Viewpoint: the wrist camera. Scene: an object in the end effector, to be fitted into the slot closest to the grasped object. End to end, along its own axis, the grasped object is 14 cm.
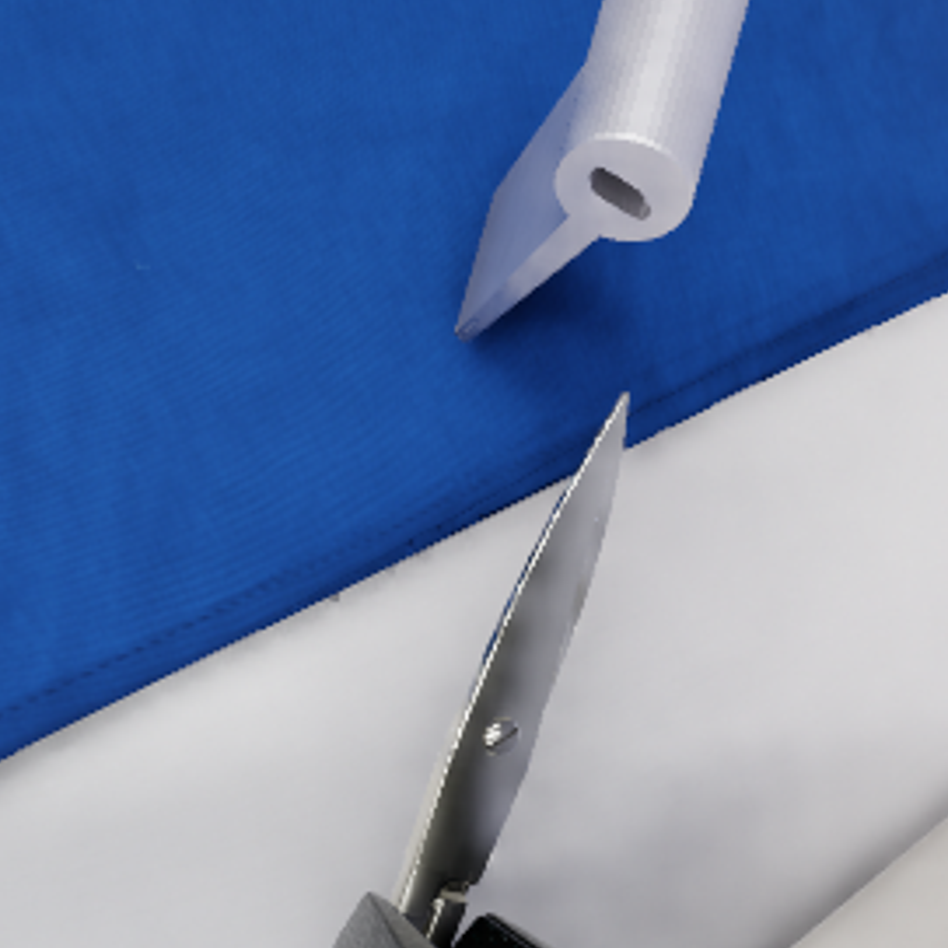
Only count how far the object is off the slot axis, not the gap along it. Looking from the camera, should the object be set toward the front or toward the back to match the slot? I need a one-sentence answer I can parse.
It should be set toward the front.

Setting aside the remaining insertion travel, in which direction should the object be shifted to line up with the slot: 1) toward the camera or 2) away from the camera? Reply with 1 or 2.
1

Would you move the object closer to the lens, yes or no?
Yes

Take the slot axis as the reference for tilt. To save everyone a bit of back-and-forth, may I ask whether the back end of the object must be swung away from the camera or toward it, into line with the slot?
Toward

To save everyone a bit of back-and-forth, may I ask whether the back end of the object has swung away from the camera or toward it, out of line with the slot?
Away

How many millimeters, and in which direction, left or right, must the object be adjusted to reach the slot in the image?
8 mm, left

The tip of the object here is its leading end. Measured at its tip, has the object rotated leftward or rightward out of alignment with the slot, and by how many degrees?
Rightward, 5°

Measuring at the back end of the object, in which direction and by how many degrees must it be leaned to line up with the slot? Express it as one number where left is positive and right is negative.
-5°

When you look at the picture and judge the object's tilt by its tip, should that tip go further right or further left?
The tip should go further left.
